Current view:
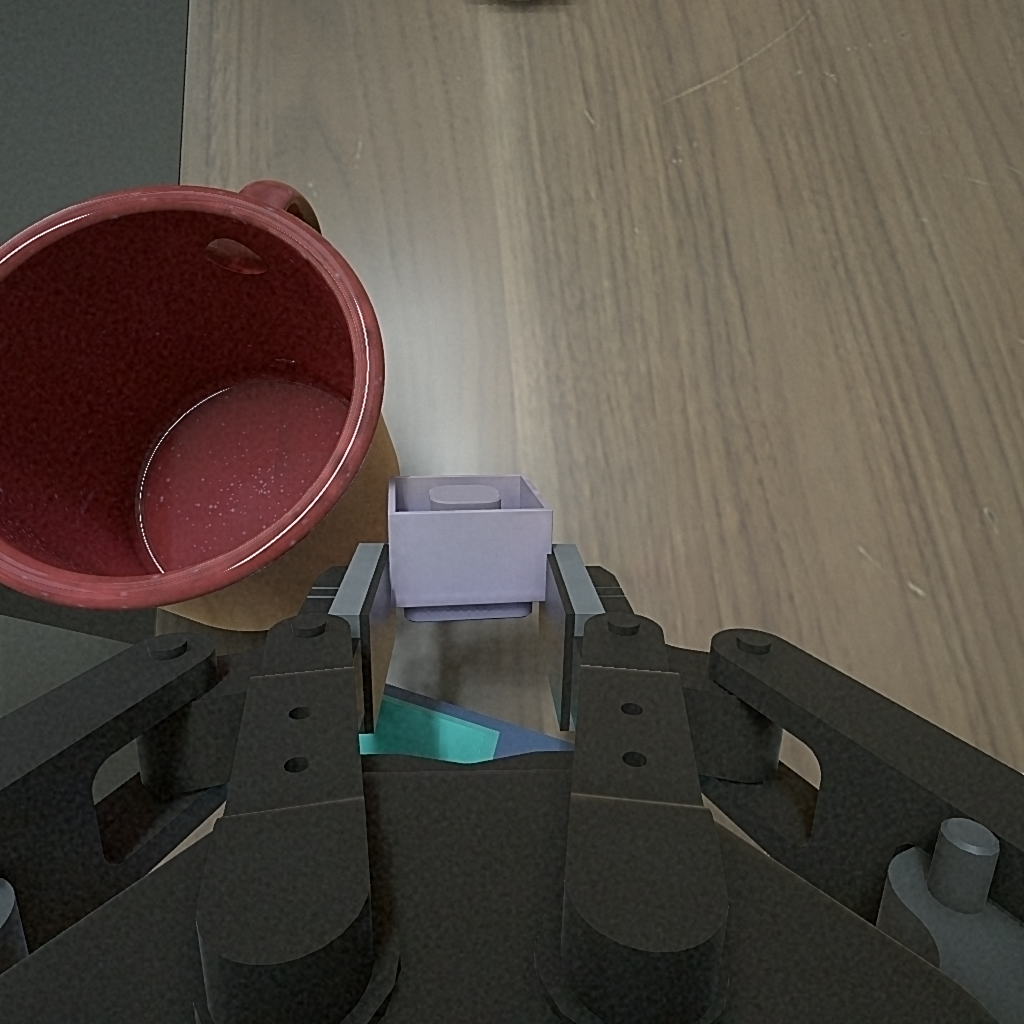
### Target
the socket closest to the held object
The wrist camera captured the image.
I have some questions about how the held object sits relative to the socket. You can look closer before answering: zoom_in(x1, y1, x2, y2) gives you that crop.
zoom_in(190, 400, 720, 930)
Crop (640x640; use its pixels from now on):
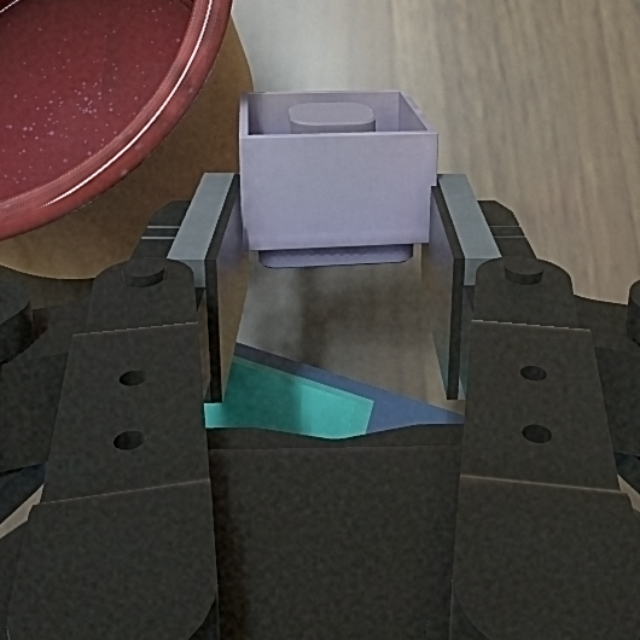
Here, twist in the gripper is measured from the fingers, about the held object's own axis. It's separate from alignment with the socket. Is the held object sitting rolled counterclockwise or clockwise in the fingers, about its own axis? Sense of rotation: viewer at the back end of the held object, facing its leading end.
counterclockwise
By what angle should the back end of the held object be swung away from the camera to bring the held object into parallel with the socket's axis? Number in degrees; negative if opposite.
+9.1
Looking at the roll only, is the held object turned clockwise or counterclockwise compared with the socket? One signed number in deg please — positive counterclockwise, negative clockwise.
+15.6
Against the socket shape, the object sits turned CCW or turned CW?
CCW
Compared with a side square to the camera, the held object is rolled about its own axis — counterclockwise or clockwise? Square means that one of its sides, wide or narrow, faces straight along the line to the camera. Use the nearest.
counterclockwise
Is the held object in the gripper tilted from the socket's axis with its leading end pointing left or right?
right
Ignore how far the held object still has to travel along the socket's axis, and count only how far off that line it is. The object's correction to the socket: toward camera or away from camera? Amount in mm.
Toward camera, 10 mm.
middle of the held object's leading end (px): [331, 236]
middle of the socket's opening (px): [256, 410]
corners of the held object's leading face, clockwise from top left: [257, 213], [391, 208], [416, 263], [259, 270]
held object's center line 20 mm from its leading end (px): [331, 131]
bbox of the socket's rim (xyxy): [134, 350, 357, 485]
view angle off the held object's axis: 67.6°
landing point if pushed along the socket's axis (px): [286, 392]
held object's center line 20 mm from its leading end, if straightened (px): [362, 132]
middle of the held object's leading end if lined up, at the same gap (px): [304, 244]
